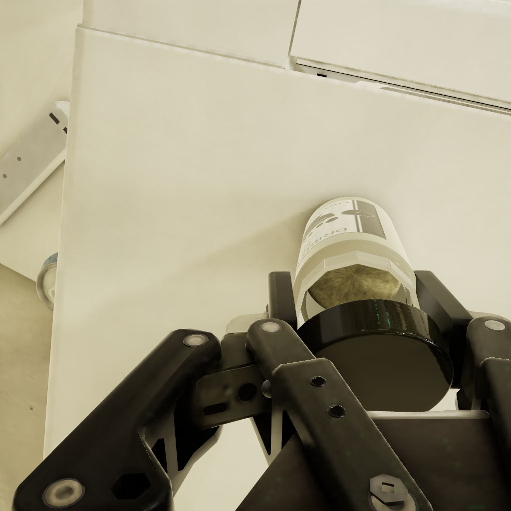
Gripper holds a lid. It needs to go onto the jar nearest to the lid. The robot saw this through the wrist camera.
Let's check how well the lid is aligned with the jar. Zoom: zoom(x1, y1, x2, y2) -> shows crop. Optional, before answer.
zoom(230, 180, 500, 450)
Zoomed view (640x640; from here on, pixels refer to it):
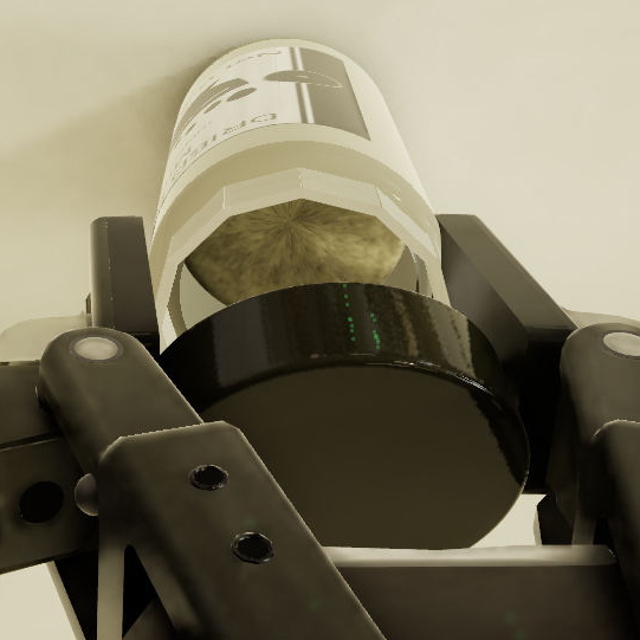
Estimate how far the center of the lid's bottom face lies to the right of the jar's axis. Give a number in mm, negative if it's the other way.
0.8
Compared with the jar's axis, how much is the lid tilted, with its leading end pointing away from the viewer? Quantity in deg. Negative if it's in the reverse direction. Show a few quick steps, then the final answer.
If it were straight, the lid would be seen about 29° from end-on
It's seen about 52° from end-on
Its tail end leans 52 - 29 = 23° away from the viewer, so its leading end points toward the viewer
=> -23
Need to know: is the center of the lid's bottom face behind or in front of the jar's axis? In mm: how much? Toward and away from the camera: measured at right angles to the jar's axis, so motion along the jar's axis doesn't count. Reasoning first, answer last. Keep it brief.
Leading end at (316, 410), jar at (300, 330)
Gap along the axis ≈ 10.7 mm
Pushed straight on, it lands at (311, 370)
Its miss has a component of 41.1 px away from the viewer
Scale that way ≈ 6.99 px/mm
Offset = 41.1 / 6.99 = 5.9 mm
=> 5.9 mm behind
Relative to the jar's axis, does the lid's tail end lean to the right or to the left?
right
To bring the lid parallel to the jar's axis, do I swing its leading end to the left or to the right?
right
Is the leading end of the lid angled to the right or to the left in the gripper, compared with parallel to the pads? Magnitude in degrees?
0 degrees
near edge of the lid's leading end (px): (308, 282)
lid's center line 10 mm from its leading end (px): (330, 478)
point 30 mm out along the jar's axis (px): (313, 450)
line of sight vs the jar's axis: 25 degrees
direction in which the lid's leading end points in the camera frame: [0.00, -0.64, 0.77]
